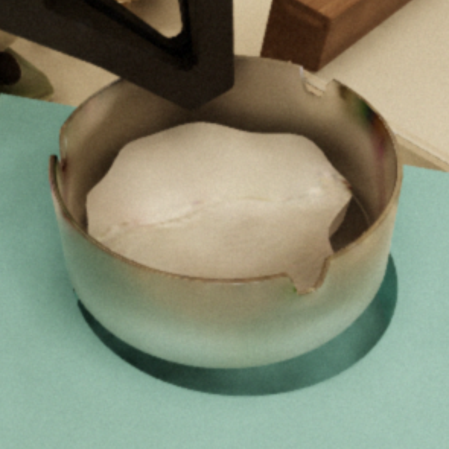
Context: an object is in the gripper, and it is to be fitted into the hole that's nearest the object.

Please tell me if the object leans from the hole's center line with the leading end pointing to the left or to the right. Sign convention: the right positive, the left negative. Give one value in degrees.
3
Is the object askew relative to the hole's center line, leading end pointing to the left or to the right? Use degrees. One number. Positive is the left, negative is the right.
-3
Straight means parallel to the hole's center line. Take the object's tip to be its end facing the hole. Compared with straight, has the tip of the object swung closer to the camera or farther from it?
farther
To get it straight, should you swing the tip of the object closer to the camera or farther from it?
closer
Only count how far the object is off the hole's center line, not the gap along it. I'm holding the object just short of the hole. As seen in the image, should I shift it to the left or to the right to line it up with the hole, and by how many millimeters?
To the right, 3 mm
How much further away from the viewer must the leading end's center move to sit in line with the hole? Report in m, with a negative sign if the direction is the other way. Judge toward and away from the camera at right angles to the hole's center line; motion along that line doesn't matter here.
-0.003
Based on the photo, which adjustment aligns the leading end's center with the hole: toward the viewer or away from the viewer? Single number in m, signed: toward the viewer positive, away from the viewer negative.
0.003
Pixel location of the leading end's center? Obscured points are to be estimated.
[228, 243]
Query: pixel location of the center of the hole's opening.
[237, 264]
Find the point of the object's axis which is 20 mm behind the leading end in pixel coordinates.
[227, 185]
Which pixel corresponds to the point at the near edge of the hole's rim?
[227, 395]
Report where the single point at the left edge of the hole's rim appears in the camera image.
[74, 251]
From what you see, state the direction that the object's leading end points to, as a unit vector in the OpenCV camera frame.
[-0.04, 0.70, 0.72]
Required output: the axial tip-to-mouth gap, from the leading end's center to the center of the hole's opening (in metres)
0.005
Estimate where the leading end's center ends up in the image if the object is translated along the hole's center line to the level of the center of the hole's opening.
[227, 257]
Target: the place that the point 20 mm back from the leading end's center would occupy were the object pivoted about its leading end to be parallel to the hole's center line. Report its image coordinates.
[233, 182]
